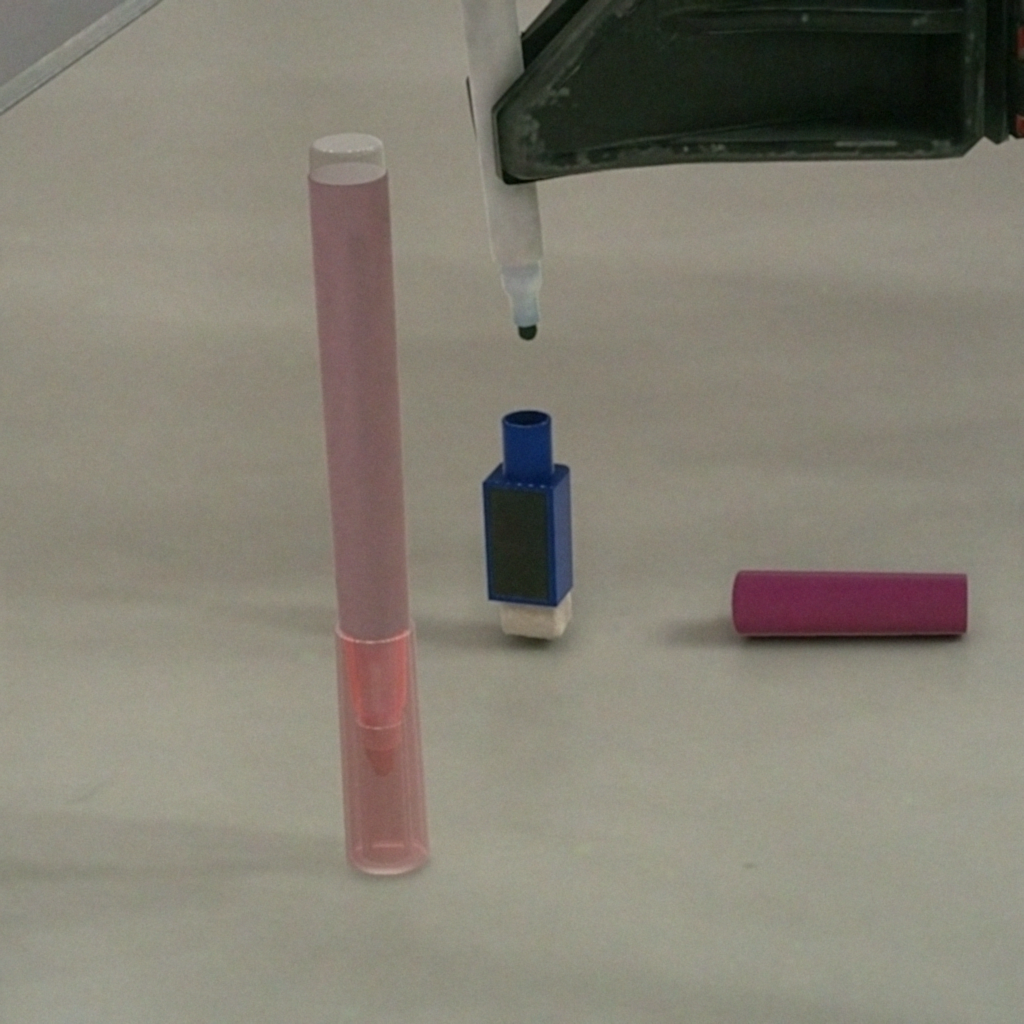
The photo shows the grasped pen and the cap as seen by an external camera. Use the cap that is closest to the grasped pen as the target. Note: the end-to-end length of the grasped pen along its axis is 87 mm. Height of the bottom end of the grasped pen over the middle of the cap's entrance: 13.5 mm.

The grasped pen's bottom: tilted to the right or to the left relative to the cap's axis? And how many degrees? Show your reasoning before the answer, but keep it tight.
Bottom at (528, 340)
50 mm back along its center line: (495, 68)
If it were straight, that would be at (517, 64)
The difference has a component of 22.2 px to the left
At about 5.87 px/mm, that's 22.2 / 5.87 = 3.8 mm
Its top leans asin(3.8 / 50) = 4° that way, so its bottom points to the right
Answer: 4° right
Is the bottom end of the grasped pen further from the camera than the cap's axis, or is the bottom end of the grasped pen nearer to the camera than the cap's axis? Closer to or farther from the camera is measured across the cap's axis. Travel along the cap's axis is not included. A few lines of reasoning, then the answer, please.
Bottom at (528, 340), cap at (526, 418)
Gap along the axis ≈ 13.5 mm
Pushed straight in, it lands at (531, 412)
Its miss has a component of 5.5 px further from the camera
Scale that way ≈ 2.02 px/mm
Offset = 5.5 / 2.02 = 2.7 mm
Answer: Further
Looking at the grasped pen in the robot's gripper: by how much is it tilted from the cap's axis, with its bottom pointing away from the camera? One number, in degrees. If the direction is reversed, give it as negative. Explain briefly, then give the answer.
Bottom at (528, 340)
50 mm back along its center line: (495, 68)
If it were straight, that would be at (517, 64)
The difference has a component of 2.5 px nearer to the camera
At about 1.59 px/mm, that's 2.5 / 1.59 = 1.6 mm
Its top leans asin(1.6 / 50) = 2° that way, so its bottom points further from the camera
Answer: 2
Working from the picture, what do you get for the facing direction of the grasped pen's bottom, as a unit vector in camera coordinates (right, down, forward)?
[0.12, 0.91, 0.41]
